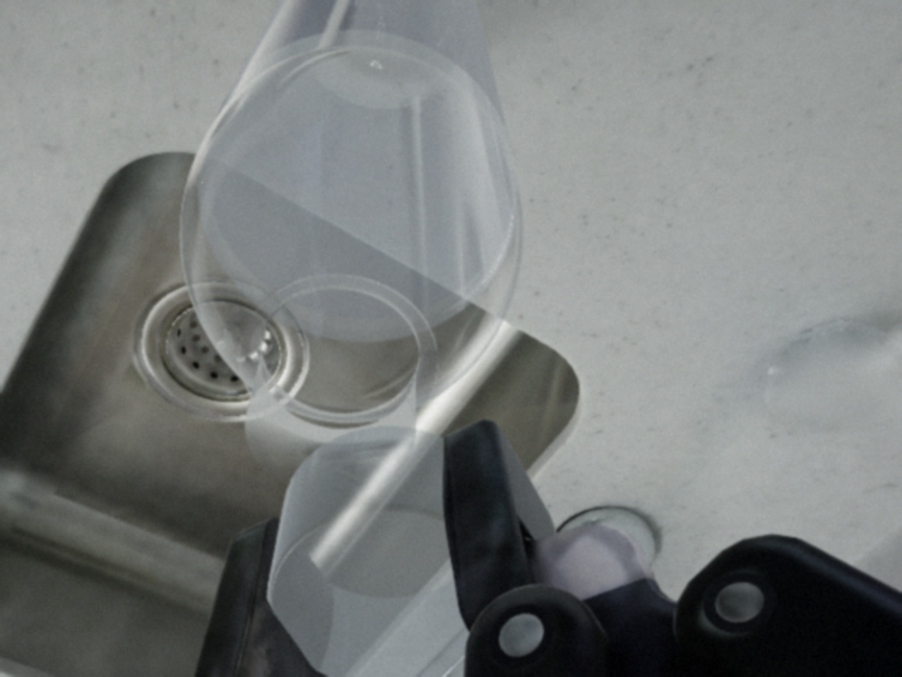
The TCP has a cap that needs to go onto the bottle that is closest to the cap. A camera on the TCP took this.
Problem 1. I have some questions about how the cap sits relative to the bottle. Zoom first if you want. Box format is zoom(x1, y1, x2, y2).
zoom(130, 177, 630, 677)
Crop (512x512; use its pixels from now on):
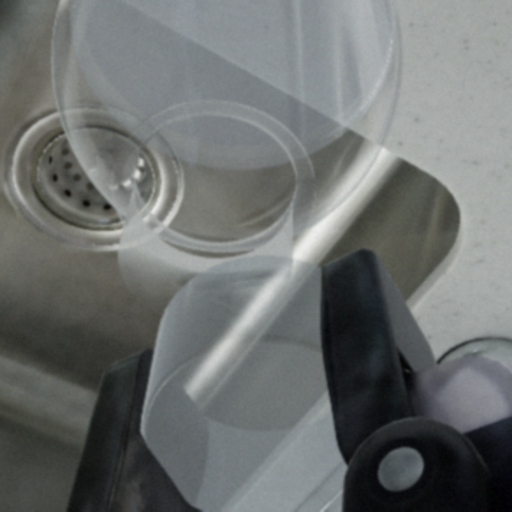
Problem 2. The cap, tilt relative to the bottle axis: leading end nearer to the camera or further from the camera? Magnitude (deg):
further, 6°
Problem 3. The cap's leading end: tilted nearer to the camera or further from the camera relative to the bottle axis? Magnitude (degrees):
further, 6°
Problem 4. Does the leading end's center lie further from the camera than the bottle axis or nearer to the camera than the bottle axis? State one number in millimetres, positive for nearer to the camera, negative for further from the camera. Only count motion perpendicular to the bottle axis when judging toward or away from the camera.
-2.9
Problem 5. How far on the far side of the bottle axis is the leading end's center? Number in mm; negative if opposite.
2.9
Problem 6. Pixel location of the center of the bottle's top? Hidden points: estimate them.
(214, 195)
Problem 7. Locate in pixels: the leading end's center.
(266, 347)
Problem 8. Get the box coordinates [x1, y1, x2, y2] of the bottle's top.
[111, 106, 315, 275]
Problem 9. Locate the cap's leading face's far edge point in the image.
(257, 431)
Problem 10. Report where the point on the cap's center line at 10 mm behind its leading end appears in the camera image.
(264, 395)
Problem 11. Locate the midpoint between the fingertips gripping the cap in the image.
(265, 350)
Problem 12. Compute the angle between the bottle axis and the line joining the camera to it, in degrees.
34°
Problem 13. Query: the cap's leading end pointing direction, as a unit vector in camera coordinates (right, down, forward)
[-0.04, -0.44, 0.90]
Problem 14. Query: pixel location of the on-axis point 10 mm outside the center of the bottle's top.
(209, 231)
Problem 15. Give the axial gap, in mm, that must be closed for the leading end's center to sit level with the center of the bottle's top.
31.9 mm
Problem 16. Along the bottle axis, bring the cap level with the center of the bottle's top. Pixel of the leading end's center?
(270, 214)
